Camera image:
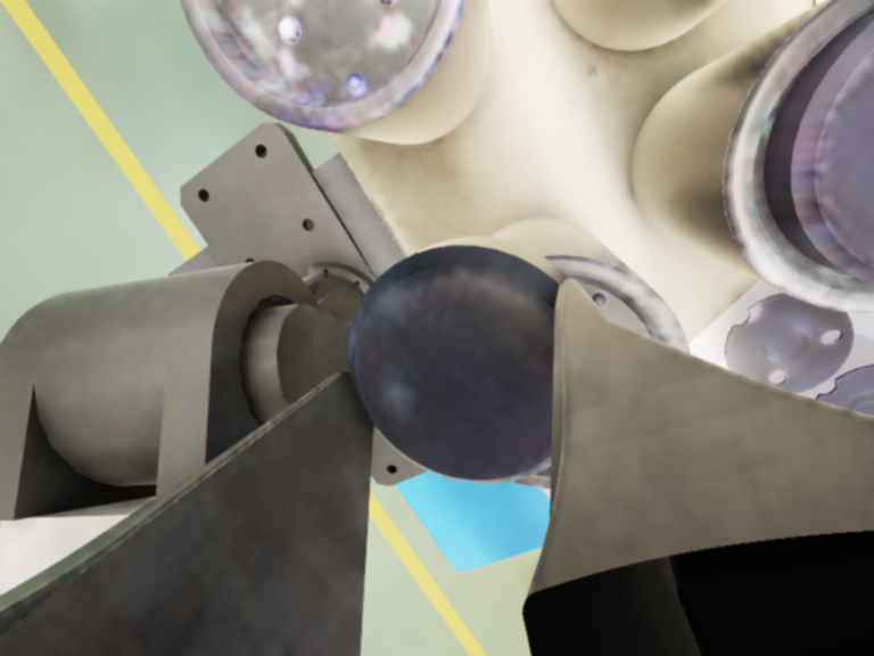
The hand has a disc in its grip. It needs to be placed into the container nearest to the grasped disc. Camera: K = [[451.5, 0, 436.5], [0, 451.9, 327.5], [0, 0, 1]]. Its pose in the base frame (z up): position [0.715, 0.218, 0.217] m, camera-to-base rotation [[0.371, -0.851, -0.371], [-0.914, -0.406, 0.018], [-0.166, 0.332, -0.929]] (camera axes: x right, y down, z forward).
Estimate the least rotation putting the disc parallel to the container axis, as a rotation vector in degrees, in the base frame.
[6, 2, 0]
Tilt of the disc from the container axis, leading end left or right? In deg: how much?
6.3° right
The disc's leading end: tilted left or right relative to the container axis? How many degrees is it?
6.3° right
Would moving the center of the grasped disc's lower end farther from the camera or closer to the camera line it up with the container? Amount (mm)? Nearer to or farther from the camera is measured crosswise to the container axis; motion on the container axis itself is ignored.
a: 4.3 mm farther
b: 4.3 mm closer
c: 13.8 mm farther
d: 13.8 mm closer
c
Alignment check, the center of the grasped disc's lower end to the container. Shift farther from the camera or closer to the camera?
Farther
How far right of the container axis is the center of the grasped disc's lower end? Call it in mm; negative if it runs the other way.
-20.1
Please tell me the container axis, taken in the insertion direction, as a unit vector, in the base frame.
[0.00, 0.00, -1.00]
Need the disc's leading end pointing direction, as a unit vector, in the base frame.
[0.03, -0.11, -0.99]
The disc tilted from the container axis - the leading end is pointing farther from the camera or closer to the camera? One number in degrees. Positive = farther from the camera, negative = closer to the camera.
1.2
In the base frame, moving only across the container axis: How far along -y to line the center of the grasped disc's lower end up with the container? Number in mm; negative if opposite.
24.0
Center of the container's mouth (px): [552, 385]
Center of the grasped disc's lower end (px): [476, 351]
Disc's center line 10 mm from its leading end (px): [468, 366]
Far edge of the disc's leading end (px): [478, 450]
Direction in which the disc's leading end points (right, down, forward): [0.27, -0.31, 0.91]
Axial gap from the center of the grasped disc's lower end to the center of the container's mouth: 9.9 mm
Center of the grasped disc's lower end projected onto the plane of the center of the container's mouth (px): [479, 338]
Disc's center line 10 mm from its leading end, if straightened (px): [473, 368]
